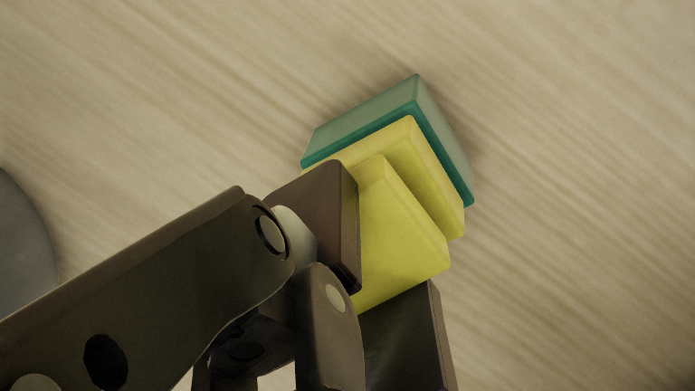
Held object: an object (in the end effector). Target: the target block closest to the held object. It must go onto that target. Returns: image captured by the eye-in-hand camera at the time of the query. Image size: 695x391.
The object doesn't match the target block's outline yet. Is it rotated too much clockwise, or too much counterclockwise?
It's rotated too much counterclockwise.
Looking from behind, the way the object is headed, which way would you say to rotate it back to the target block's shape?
Clockwise.
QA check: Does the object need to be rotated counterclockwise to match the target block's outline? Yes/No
No
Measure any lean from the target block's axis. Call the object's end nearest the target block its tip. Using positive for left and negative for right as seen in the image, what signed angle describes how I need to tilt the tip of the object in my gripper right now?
-9°
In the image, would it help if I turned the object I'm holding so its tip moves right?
Yes
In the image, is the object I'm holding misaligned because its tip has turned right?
No
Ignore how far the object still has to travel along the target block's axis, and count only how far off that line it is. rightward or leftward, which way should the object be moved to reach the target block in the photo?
rightward
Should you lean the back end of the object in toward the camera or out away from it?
toward
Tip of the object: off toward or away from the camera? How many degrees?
Toward, 6°
